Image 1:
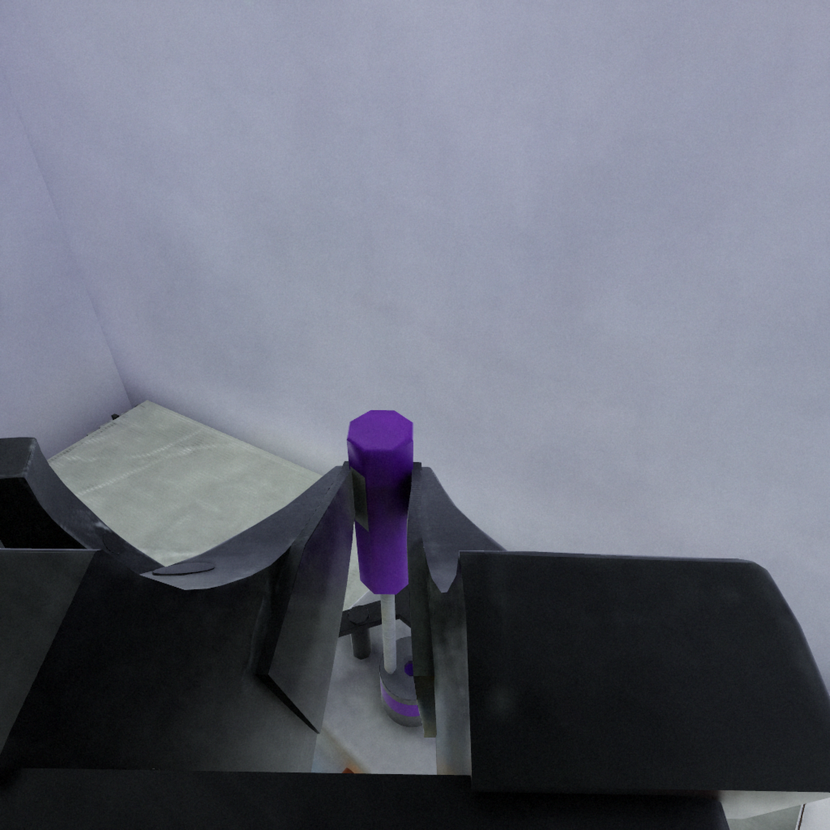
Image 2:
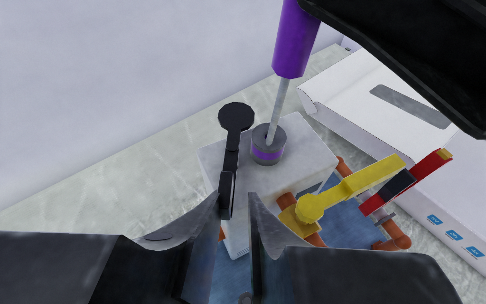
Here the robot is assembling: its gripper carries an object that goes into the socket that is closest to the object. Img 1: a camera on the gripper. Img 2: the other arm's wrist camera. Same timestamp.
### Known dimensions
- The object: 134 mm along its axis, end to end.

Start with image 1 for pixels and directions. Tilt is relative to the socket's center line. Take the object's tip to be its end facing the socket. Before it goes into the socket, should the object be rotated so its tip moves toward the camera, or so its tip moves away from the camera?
It should be rotated so its tip moves toward the camera.
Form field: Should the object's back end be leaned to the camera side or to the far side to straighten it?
The back end should be leaned 2.7° to the far side.
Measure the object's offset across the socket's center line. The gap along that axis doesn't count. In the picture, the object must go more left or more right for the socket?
More right
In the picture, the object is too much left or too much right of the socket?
Too much left
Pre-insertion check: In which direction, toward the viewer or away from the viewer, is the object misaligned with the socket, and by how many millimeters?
Toward the viewer, 2.1 mm
